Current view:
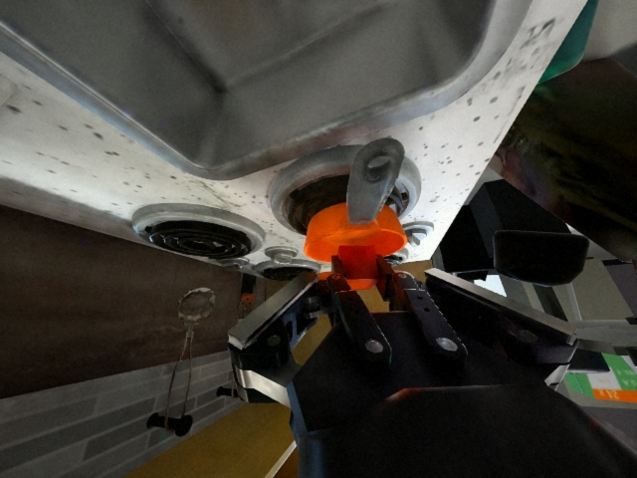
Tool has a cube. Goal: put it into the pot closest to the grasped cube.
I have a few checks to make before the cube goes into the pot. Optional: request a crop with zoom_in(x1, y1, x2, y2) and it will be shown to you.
zoom_in(270, 140, 470, 340)
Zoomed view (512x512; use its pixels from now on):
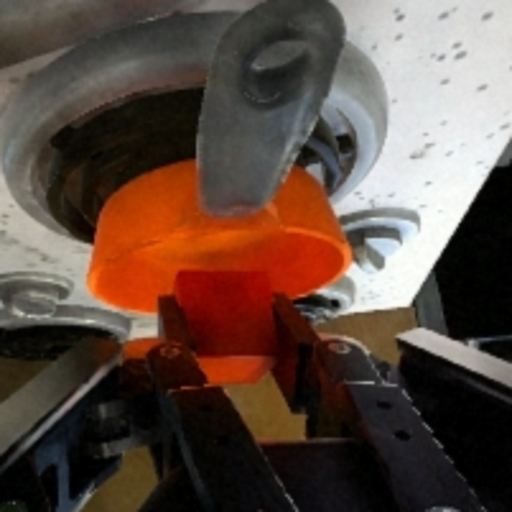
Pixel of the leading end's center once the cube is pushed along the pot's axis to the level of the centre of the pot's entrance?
(213, 281)
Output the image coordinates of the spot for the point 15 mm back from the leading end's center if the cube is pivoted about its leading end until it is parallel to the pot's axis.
(219, 332)
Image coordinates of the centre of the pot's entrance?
(215, 281)
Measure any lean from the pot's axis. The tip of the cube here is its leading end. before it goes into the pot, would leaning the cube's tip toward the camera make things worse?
no
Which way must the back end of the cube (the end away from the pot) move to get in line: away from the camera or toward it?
Away from the camera
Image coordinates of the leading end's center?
(214, 289)
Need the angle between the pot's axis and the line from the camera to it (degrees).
72.0
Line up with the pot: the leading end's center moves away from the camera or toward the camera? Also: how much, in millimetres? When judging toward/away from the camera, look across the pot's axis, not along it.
Unclear from this view: probably between 7 mm toward and 5 mm away. I'd look again from closer, or from another side.
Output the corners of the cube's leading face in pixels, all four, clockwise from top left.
(177, 268), (269, 269), (246, 306), (166, 306)
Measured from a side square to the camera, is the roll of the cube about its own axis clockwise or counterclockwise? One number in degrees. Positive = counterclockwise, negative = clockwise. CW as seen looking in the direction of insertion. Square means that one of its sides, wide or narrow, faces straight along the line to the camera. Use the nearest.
-14.0
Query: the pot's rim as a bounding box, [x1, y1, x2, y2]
[95, 230, 342, 313]
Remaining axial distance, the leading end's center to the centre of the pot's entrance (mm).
3 mm
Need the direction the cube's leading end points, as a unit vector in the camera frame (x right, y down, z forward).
[-0.01, -0.87, 0.50]
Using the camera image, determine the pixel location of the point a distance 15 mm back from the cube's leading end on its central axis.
(219, 330)
